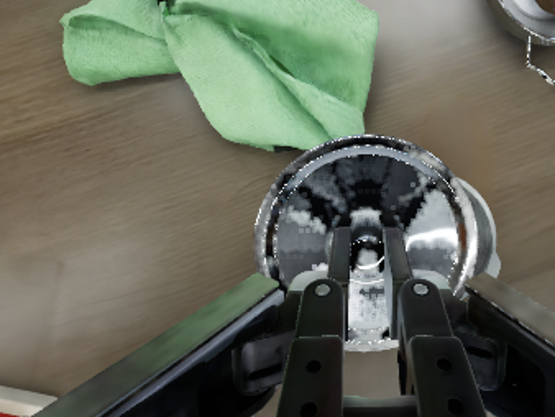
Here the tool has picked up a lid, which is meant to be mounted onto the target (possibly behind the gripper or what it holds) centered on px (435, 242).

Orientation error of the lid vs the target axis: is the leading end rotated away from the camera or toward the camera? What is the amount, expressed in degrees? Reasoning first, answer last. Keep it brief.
If it were straight, the lid would be seen about 18° from end-on
It's seen about 27° from end-on
Its tail end leans 27 - 18 = 9° away from the camera, so its leading end points toward the camera
Final answer: Toward, 9°

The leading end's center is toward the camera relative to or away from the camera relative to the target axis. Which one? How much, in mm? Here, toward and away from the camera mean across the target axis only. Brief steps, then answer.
Leading end at (367, 243), target at (435, 242)
Gap along the axis ≈ 19.4 mm
Pushed straight on, it lands at (366, 230)
Its miss has a component of 34.0 px toward the camera
Scale that way ≈ 2.05 px/mm
Offset = 34.0 / 2.05 = 16.6 mm
Final answer: Toward, 16.6 mm

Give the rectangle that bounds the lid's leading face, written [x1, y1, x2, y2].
[254, 134, 476, 347]

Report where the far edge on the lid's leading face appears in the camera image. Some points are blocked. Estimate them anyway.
(401, 341)

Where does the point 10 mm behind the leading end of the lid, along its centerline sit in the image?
(367, 255)

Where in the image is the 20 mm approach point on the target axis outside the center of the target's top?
(444, 257)

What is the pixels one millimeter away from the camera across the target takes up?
2.1

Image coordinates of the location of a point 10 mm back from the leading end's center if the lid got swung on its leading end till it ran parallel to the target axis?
(367, 251)
